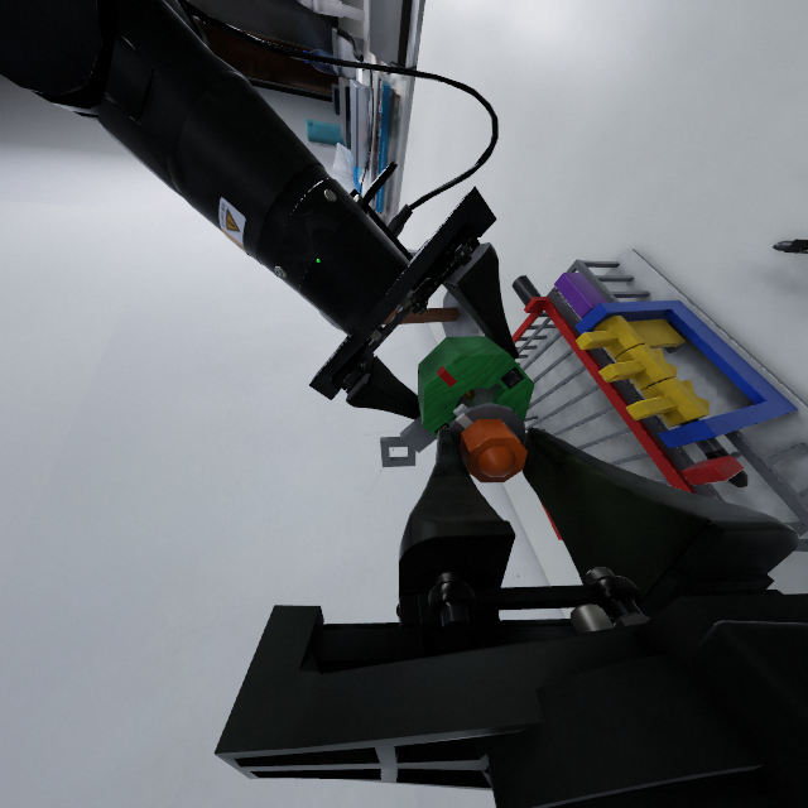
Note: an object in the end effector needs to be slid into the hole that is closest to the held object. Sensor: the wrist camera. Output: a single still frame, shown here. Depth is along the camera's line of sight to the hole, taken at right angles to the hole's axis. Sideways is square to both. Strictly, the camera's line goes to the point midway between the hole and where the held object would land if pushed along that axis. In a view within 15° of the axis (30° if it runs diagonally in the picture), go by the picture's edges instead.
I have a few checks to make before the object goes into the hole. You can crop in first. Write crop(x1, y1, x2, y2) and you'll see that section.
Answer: crop(350, 330, 520, 500)
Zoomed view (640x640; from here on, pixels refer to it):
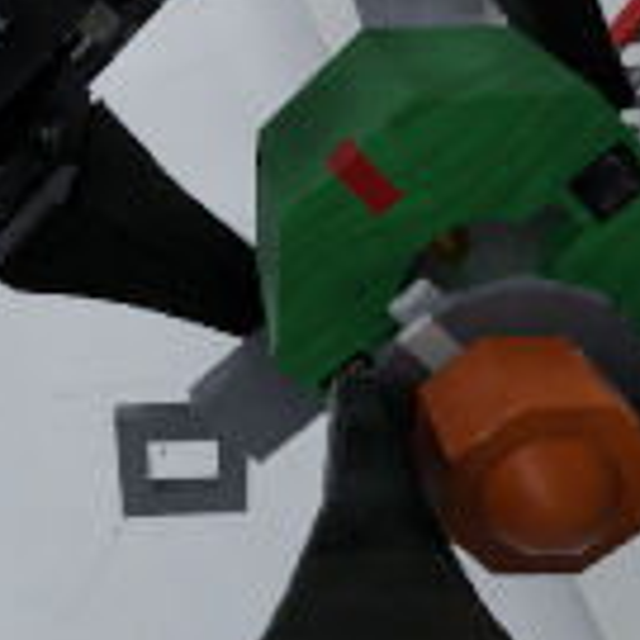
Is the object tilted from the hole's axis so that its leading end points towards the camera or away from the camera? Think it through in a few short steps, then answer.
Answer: Leading end at [478, 358]
30 mm back along its center line: [546, 485]
If it were straight, that would be at [554, 496]
The difference has a component of 12.9 px towards the camera
At about 5.84 px/mm, that's 12.9 / 5.84 = 2.2 mm
Its tail end leans asin(2.2 / 30) = 4° that way, so its leading end points away from the camera
=> Away
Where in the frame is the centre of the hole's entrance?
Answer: [477, 288]
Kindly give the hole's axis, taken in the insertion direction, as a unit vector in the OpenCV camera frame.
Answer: [-0.04, -0.49, 0.87]
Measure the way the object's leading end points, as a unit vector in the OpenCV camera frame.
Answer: [0.00, -0.44, 0.90]
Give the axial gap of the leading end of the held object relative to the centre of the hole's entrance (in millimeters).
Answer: 14.0 mm
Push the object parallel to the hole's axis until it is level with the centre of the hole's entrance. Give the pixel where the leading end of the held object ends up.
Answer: [452, 310]
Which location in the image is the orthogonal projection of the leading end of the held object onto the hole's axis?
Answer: [506, 335]
